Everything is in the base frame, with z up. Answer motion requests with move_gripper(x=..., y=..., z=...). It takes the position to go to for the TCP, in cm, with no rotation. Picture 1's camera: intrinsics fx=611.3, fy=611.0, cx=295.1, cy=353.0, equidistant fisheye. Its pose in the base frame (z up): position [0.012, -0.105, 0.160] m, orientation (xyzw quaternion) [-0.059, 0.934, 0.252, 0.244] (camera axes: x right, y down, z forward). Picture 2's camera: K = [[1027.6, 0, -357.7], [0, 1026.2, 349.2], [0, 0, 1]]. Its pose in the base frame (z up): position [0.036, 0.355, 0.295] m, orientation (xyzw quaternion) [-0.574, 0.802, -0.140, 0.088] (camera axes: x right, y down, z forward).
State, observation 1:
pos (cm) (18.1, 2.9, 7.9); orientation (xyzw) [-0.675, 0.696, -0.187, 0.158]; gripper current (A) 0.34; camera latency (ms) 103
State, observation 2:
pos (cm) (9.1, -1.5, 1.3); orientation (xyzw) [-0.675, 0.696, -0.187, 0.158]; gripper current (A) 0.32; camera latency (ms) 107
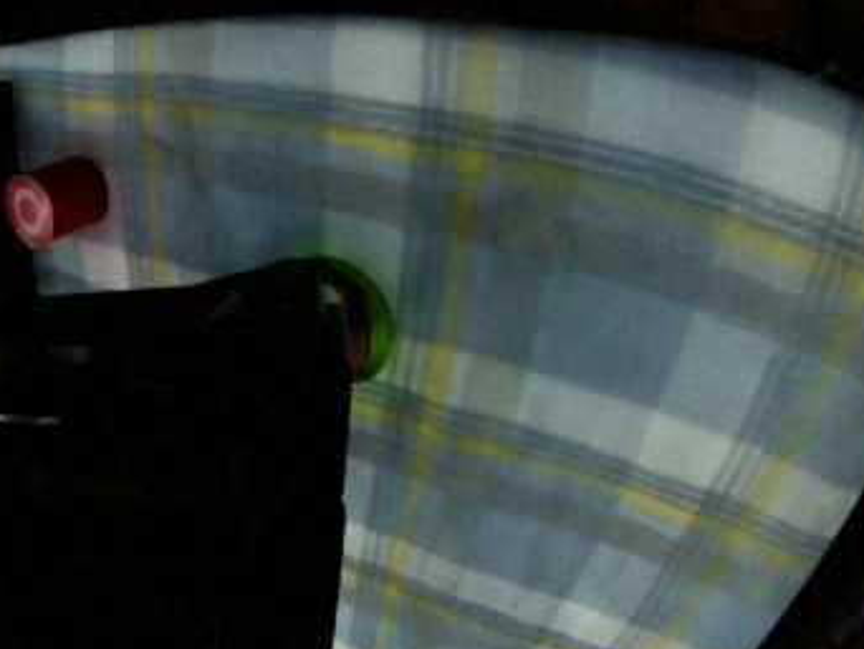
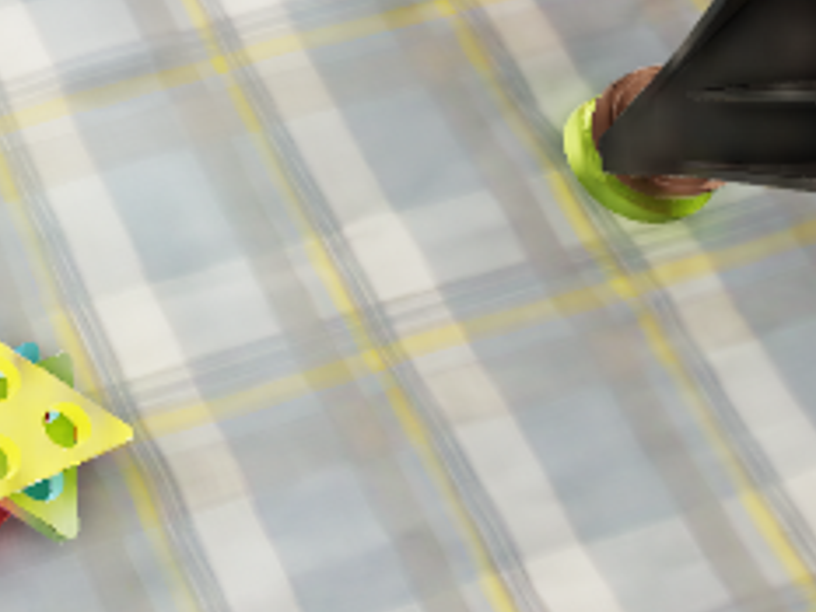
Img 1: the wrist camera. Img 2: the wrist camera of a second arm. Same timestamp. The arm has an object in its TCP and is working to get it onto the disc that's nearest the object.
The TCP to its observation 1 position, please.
move_gripper(x=18.1, y=2.9, z=7.9)

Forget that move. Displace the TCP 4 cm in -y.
move_gripper(x=9.1, y=-5.5, z=1.3)
